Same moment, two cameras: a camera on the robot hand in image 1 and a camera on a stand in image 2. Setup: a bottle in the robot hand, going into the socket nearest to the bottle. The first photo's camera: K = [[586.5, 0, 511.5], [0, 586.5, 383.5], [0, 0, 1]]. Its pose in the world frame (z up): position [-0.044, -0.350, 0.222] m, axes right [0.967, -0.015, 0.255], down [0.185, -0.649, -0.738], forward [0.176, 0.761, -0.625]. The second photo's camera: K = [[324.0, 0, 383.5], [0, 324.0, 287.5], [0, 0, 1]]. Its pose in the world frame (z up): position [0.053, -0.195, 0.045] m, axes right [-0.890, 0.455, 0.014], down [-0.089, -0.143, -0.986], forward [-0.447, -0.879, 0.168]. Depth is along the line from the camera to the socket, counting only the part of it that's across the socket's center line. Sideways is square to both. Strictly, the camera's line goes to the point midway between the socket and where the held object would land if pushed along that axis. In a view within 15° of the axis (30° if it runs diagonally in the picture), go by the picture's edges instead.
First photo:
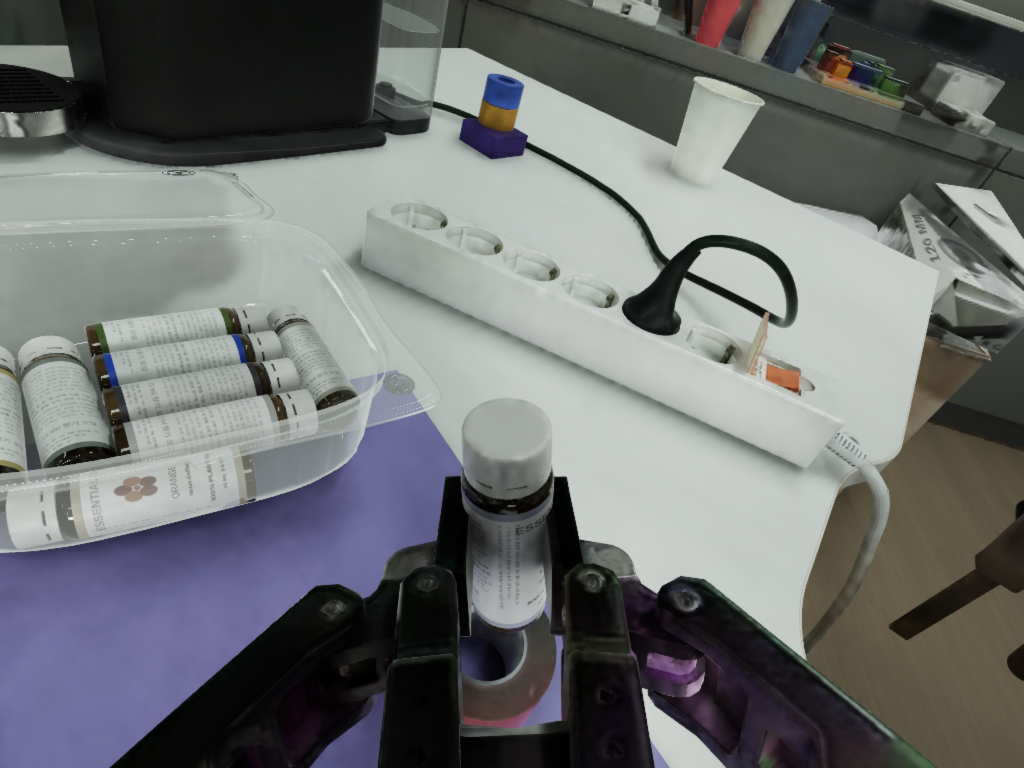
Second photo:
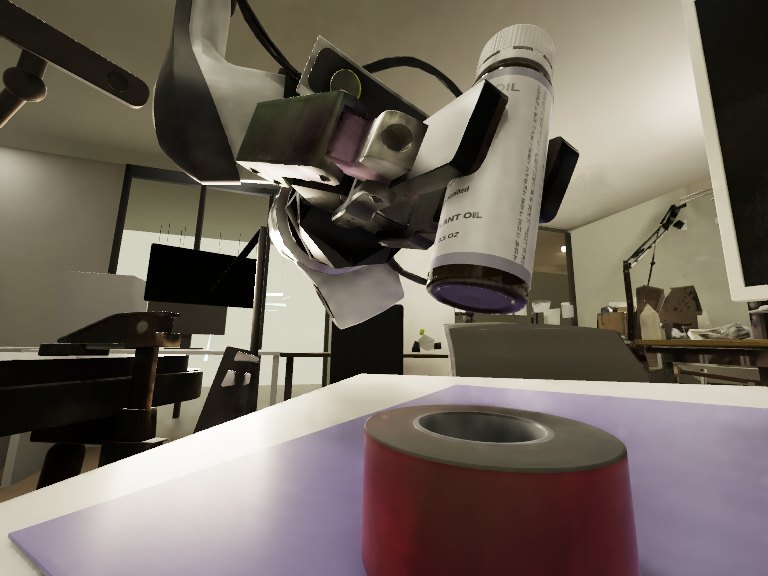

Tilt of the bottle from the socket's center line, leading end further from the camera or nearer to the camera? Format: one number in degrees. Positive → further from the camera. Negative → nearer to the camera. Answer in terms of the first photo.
+6
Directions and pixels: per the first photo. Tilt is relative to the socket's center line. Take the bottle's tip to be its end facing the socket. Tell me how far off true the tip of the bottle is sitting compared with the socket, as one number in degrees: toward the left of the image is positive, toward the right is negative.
-13°
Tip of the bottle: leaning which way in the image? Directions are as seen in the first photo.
Right
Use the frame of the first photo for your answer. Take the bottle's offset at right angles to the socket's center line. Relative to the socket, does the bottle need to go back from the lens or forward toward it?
Forward toward the lens, 0.8 mm.
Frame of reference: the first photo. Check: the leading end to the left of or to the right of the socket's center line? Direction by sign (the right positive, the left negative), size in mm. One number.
+0.4
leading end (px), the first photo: (508, 598)
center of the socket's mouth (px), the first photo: (486, 640)
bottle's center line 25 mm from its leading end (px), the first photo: (508, 553)
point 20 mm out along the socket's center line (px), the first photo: (500, 612)
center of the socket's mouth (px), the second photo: (478, 424)
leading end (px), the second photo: (473, 300)
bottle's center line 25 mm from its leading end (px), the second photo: (489, 208)
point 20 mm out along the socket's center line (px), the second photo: (475, 333)
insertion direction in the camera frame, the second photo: [-0.01, 0.99, -0.17]
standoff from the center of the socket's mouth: 27.7 mm
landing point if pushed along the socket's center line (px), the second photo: (477, 425)
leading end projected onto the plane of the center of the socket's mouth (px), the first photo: (488, 639)
